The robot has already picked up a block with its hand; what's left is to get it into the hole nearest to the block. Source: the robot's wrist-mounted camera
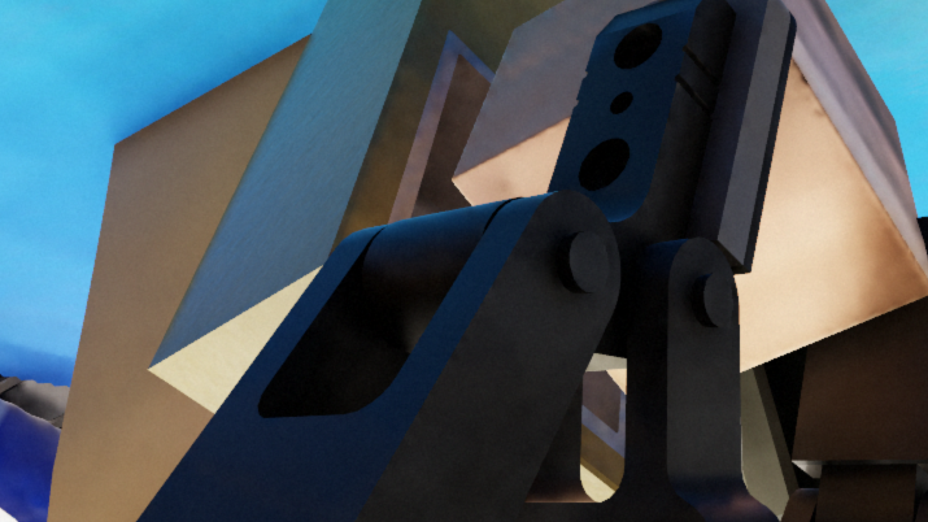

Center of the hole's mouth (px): [535, 236]
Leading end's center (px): [572, 210]
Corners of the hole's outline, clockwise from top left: [459, 52], [632, 223], [618, 434], [400, 253]
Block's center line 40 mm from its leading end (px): [791, 102]
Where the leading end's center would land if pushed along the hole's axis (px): [514, 242]
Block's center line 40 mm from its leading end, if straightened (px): [781, 94]
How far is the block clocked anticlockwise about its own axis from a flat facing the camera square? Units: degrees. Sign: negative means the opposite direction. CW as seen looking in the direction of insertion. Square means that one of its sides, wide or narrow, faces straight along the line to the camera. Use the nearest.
+26.4
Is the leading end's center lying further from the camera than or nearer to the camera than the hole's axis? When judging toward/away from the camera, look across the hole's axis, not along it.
Nearer
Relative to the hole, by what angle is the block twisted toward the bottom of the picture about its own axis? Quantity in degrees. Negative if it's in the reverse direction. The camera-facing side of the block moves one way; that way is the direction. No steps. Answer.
-8.0
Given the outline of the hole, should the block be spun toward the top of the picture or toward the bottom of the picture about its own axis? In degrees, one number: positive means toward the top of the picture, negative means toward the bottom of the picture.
-8.0
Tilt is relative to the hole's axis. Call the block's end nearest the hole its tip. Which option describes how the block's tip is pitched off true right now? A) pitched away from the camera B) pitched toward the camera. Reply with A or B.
B
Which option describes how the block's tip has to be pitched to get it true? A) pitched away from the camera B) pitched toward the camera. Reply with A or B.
A
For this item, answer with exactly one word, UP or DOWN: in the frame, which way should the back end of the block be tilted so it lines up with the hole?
UP
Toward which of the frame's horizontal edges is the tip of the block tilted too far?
Toward the top edge
